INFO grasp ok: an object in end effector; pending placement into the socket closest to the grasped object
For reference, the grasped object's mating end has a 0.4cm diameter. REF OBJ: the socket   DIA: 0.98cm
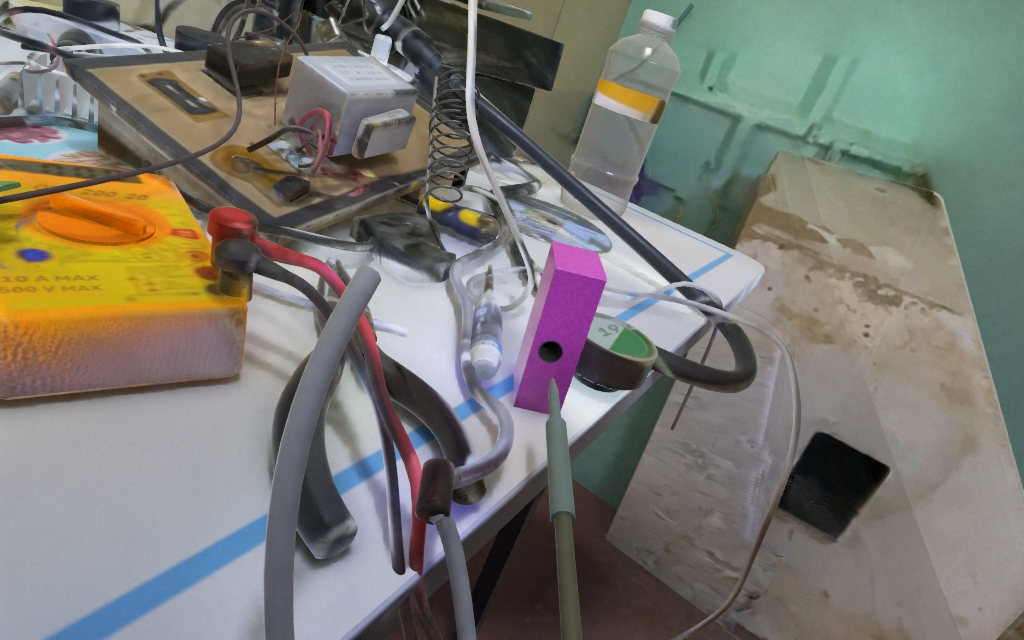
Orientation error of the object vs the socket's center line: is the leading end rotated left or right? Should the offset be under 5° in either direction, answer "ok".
ok
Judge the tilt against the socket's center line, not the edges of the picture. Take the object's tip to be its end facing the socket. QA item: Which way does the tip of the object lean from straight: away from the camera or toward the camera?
The tip leans 4° toward the camera.
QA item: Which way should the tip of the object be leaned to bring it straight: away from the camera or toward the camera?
The tip should be leaned 4° away from the camera.
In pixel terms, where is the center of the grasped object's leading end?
[552, 379]
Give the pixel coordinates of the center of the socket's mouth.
[550, 351]
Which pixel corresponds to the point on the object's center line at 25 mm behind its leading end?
[555, 420]
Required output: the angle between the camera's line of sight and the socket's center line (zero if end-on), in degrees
29
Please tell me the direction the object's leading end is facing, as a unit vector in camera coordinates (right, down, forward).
[0.02, -0.50, 0.87]
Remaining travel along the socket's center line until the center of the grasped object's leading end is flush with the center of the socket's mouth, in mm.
22.2 mm
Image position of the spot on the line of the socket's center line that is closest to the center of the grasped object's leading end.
[553, 379]
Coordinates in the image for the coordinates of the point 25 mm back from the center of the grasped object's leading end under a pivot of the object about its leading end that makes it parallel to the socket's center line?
[555, 416]
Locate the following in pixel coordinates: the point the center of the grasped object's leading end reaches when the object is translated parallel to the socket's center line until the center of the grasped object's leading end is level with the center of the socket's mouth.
[549, 351]
